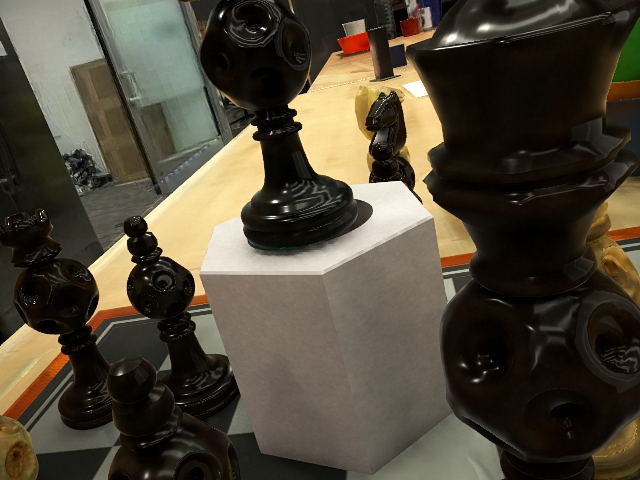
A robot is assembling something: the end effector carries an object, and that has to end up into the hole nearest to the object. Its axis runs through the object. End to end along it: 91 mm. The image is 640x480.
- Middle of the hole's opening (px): (311, 221)
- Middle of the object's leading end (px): (302, 225)
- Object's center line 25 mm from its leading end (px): (278, 136)
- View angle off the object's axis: 70.9°
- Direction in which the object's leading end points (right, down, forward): [0.23, 0.90, 0.36]
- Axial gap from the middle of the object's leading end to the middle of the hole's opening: 0.15 cm
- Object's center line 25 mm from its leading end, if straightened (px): (279, 136)
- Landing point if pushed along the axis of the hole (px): (303, 230)

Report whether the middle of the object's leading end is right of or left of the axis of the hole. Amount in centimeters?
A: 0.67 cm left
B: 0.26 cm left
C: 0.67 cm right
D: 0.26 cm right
B

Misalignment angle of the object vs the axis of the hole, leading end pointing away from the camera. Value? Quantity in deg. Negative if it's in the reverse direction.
-0.2

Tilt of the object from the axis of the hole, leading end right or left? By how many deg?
0.4° right

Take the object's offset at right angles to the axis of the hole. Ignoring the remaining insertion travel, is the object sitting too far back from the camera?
No.
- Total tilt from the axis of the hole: 0.5°
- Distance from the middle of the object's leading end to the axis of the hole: 0.68 cm
